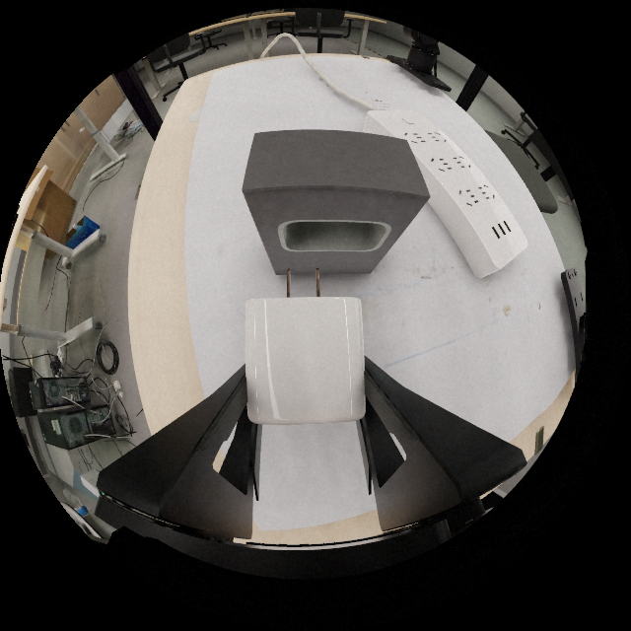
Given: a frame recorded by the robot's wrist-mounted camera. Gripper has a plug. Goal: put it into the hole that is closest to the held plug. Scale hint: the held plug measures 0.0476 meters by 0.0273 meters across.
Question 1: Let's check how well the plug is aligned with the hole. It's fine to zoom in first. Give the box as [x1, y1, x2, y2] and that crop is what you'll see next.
[180, 200, 480, 500]
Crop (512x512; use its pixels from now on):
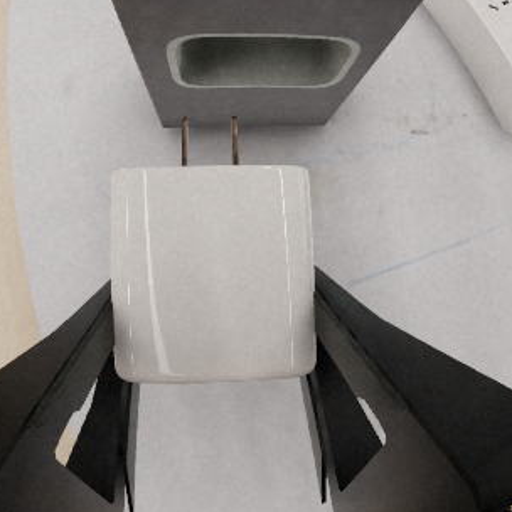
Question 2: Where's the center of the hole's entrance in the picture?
[262, 63]
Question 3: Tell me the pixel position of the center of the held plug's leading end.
[209, 117]
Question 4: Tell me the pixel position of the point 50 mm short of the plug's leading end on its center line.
[213, 309]
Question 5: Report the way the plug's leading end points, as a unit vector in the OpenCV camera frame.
[-0.03, -0.98, 0.18]
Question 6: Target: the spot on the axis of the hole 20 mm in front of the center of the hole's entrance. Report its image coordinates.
[266, 127]
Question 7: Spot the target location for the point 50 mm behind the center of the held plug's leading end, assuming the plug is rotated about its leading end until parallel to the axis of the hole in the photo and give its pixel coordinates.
[214, 309]
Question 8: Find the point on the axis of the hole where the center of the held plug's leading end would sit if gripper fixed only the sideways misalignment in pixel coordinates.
[266, 119]
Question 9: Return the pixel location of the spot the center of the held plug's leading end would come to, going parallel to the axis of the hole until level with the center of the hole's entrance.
[208, 59]
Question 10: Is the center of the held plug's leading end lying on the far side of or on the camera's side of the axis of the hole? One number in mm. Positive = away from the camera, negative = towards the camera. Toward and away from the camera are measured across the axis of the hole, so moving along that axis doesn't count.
-3.6
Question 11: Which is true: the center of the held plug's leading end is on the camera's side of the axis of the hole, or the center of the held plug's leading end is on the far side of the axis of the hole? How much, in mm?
Camera's side, 3.6 mm
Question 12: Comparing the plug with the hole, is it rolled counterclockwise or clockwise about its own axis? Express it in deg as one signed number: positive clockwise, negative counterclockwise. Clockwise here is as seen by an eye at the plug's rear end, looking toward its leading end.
2
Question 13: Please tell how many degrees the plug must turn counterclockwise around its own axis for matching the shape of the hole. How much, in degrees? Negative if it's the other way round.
2
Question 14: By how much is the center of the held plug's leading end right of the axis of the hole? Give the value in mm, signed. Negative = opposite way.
-15.5
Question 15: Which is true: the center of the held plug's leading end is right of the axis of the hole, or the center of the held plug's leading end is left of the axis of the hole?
Left
